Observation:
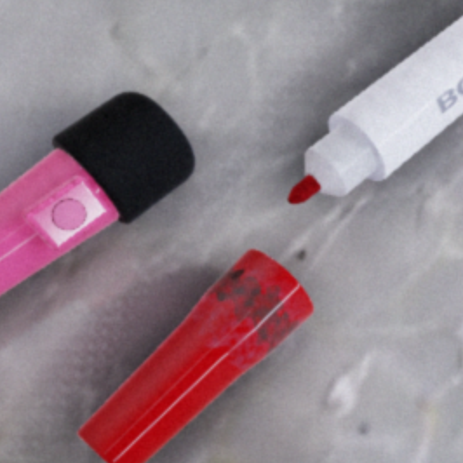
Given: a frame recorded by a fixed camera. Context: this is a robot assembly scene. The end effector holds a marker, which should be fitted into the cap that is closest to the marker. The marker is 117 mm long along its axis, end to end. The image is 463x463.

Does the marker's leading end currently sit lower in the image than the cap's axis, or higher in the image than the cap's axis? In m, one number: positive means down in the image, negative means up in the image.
-0.008

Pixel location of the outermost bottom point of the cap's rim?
(310, 310)

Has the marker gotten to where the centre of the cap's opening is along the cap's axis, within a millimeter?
no

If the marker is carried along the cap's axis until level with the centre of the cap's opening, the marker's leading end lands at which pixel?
(242, 244)

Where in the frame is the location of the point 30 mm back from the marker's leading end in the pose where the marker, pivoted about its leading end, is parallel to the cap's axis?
(408, 94)
